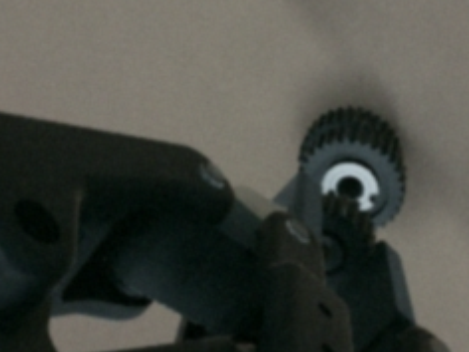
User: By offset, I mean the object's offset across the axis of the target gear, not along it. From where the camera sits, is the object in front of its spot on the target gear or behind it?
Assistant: in front
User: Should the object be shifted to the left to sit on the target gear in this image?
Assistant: No
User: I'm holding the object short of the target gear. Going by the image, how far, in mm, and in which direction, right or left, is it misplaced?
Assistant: 2.6 mm, left
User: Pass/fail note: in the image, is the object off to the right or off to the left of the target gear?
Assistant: Off to the left
